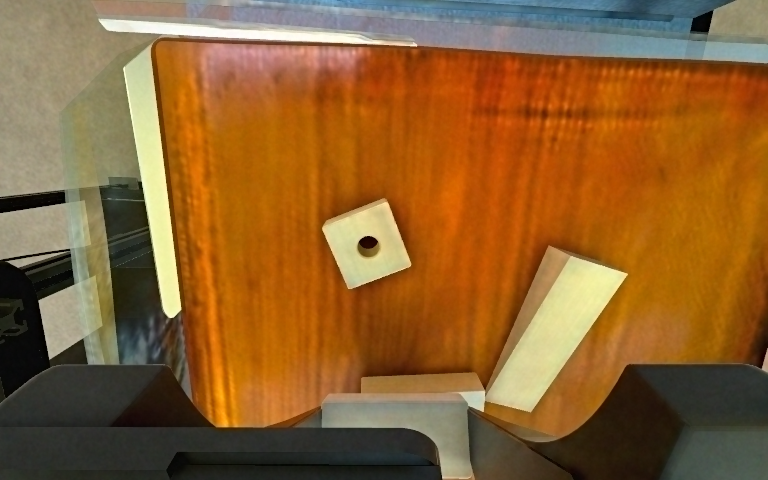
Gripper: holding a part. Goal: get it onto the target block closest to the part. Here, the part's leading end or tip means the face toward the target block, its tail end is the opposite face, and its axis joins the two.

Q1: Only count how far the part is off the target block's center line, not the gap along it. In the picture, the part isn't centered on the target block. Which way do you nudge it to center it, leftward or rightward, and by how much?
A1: Rightward, 14 mm
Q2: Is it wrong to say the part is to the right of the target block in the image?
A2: Yes
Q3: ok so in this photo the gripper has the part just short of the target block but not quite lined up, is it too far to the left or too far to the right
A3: too far to the left
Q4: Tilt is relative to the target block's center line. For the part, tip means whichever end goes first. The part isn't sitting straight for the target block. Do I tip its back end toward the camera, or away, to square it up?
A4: Away
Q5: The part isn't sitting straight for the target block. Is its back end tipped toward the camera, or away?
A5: Toward
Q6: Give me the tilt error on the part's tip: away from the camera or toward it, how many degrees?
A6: Away from the camera, 26°
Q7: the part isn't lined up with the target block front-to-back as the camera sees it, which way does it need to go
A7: back, away from the camera
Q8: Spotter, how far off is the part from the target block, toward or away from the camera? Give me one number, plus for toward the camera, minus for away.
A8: +9 mm
